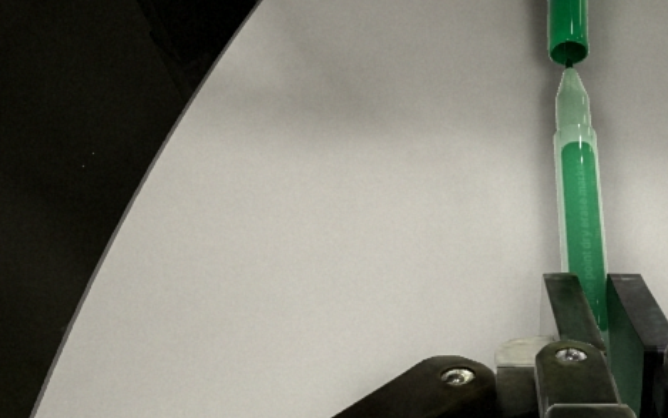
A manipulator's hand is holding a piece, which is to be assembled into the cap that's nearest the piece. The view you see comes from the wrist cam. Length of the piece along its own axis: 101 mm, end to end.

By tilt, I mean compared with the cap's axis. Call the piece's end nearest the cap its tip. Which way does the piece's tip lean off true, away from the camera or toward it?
Away
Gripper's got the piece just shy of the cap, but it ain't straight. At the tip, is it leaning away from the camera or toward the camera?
Away
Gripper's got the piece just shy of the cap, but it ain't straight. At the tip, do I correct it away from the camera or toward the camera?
Toward
